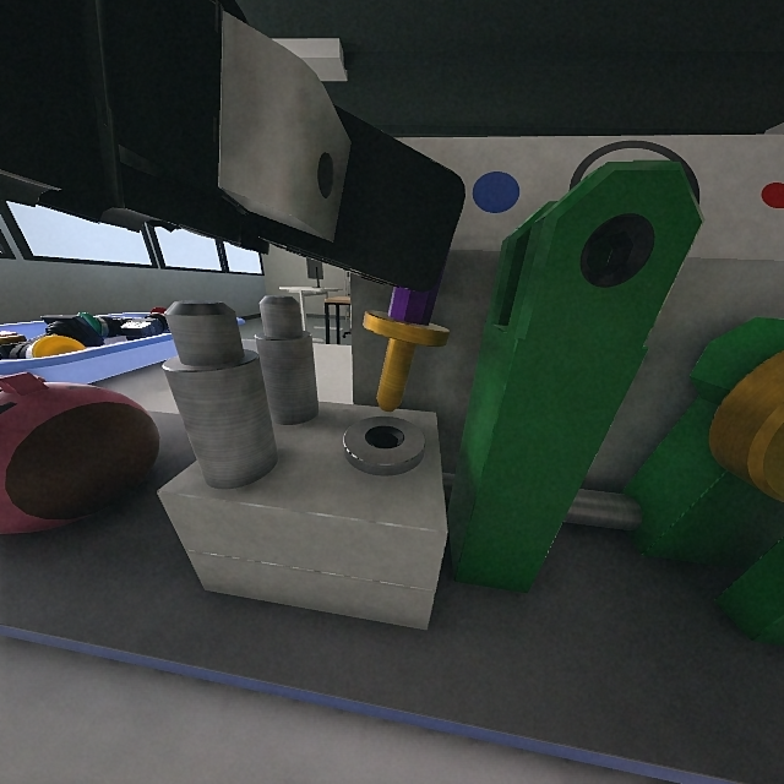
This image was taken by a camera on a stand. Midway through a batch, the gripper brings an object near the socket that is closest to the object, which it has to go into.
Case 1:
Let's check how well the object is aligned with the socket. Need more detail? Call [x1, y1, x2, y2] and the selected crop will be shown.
[310, 280, 490, 460]
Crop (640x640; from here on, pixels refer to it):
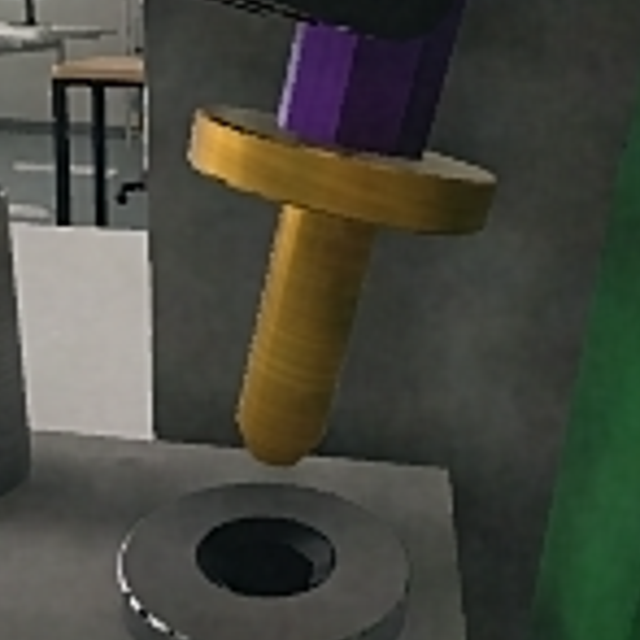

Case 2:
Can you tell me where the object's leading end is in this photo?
(273, 454)

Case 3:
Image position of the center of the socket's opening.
(266, 554)

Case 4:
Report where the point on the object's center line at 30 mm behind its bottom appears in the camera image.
(355, 115)

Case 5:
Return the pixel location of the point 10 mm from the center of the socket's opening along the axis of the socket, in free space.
(269, 455)

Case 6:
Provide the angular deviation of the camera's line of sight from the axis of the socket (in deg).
55°

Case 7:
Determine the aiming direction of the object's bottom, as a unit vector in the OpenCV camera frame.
[-0.22, 0.90, 0.37]

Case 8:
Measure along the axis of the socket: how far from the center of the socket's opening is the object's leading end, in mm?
8 mm

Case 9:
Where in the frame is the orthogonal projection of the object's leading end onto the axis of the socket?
(268, 479)

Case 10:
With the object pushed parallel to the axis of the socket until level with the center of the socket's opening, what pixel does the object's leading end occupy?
(270, 526)

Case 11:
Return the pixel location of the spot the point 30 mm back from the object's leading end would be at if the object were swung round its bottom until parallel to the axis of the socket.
(287, 106)

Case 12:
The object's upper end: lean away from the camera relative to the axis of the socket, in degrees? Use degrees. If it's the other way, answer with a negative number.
2

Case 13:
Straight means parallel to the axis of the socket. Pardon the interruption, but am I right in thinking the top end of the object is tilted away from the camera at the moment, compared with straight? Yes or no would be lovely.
Yes

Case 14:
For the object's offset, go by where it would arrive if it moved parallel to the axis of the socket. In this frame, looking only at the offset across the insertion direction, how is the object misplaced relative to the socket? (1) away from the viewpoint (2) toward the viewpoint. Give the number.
1

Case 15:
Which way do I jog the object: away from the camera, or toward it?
toward
